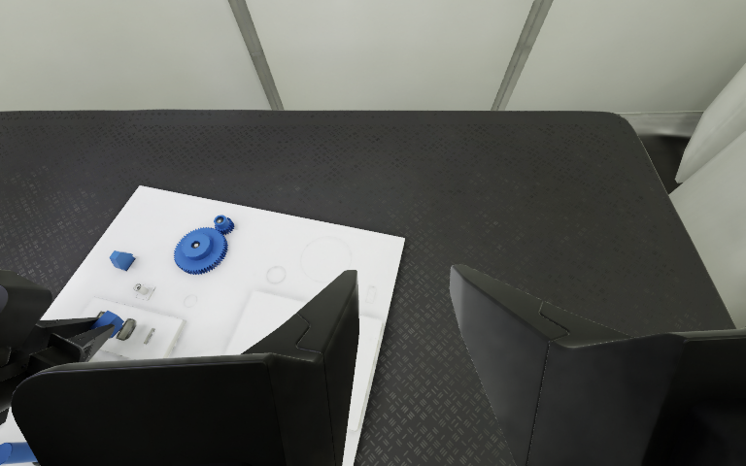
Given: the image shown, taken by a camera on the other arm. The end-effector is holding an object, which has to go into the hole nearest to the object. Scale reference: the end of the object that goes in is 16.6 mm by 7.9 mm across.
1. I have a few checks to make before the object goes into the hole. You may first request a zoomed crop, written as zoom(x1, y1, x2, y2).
zoom(50, 290, 150, 390)
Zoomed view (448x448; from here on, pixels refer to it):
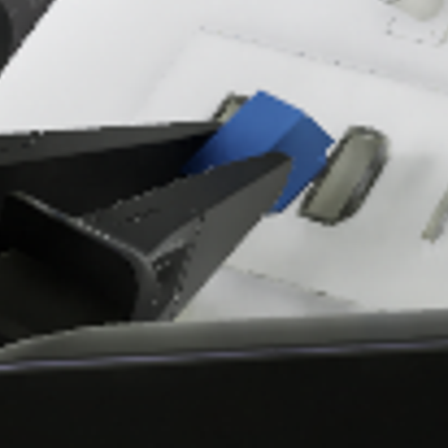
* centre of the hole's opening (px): [348, 175]
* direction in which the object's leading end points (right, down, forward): [-0.20, 0.57, 0.79]
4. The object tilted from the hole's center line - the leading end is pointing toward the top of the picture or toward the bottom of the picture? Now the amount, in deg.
9° down
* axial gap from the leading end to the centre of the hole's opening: 15.9 mm
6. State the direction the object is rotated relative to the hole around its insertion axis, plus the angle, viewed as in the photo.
clockwise, 9°
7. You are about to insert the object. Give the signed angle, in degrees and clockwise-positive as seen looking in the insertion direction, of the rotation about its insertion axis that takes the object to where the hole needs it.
-9°
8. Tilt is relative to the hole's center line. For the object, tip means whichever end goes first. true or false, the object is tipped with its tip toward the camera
false
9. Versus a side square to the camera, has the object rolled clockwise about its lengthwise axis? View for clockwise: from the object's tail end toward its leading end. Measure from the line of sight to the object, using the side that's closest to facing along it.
no
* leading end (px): [290, 181]
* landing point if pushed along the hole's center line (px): [335, 198]
